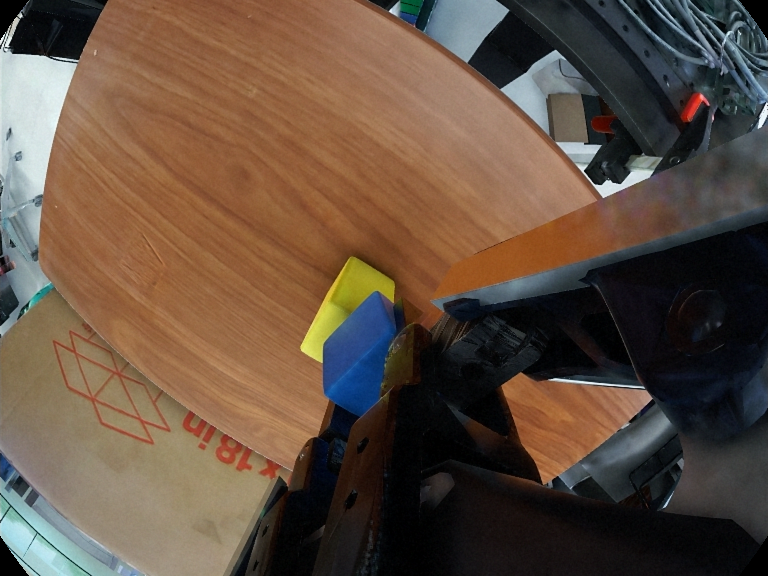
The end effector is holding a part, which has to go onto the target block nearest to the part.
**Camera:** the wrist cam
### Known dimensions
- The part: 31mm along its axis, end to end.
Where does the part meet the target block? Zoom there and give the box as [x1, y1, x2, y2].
[220, 140, 510, 430]
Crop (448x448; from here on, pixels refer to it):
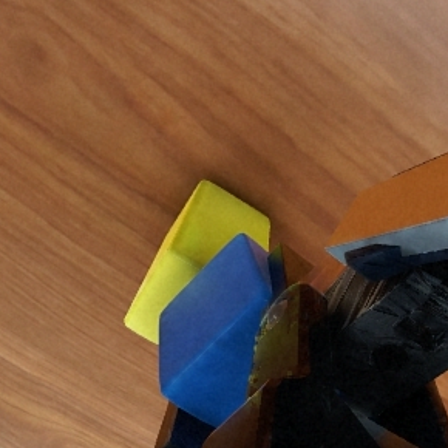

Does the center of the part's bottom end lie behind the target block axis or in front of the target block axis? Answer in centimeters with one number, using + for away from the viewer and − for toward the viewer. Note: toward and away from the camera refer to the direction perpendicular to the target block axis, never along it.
-0.94

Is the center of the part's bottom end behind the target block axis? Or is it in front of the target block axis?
In front

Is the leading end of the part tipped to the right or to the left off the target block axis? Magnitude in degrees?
Left, 12°

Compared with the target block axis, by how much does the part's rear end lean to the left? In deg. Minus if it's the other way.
-12

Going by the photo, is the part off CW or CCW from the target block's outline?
It's off 13° CW.

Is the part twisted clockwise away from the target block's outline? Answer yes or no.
Yes

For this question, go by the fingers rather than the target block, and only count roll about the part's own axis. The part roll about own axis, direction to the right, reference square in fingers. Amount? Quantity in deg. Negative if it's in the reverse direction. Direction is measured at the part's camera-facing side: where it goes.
8

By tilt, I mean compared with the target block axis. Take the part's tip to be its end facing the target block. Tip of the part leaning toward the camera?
No

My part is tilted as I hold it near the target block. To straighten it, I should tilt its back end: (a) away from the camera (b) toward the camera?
a

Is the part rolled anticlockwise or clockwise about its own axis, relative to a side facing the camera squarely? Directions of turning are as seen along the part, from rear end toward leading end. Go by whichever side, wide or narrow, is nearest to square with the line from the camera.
Anticlockwise
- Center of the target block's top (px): (190, 317)
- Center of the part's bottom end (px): (242, 307)
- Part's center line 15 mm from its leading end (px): (252, 341)
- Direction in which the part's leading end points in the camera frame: [-0.17, -0.36, 0.92]
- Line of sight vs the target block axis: 35°
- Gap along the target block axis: 0.44 cm
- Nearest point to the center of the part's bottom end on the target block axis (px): (187, 326)
